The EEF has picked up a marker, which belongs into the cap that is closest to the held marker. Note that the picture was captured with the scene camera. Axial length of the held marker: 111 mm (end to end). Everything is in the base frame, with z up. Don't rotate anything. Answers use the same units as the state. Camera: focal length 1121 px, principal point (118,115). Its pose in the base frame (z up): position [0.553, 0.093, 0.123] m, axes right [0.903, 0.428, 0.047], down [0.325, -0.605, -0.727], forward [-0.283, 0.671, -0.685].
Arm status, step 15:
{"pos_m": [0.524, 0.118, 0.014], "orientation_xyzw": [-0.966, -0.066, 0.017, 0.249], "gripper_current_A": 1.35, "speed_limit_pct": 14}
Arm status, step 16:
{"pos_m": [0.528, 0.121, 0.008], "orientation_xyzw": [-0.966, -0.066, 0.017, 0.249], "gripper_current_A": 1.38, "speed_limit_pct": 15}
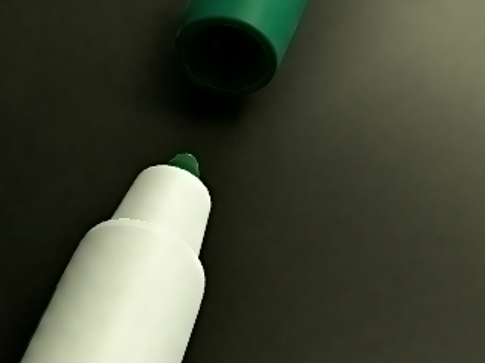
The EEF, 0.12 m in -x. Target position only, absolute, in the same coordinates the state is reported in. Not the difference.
[0.408, 0.121, 0.008]
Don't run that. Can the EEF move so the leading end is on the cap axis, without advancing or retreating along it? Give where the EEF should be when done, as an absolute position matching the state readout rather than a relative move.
[0.528, 0.121, 0.009]
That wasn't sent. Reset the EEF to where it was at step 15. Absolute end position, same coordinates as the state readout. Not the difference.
[0.524, 0.118, 0.014]
